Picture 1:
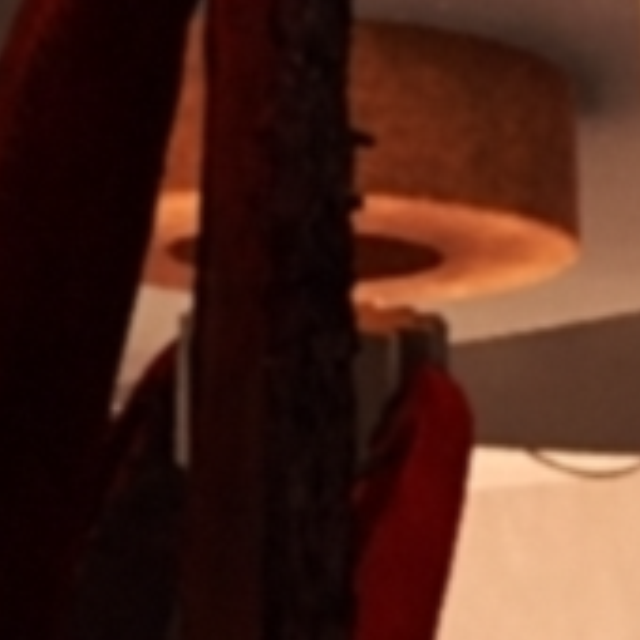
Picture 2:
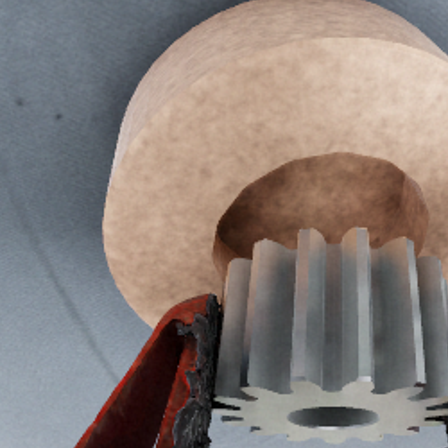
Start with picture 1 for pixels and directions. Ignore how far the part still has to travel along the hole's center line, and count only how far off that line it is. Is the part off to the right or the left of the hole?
It's off to the right.

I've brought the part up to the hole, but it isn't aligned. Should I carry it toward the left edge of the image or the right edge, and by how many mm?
The left edge, 1.8 mm

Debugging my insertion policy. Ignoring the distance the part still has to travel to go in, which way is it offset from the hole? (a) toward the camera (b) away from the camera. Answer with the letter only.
b

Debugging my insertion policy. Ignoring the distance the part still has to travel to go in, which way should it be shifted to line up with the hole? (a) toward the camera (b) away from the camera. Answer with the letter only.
a

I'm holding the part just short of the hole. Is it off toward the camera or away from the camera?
It's off away from the camera.

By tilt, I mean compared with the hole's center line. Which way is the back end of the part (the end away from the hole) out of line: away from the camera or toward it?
Away from the camera
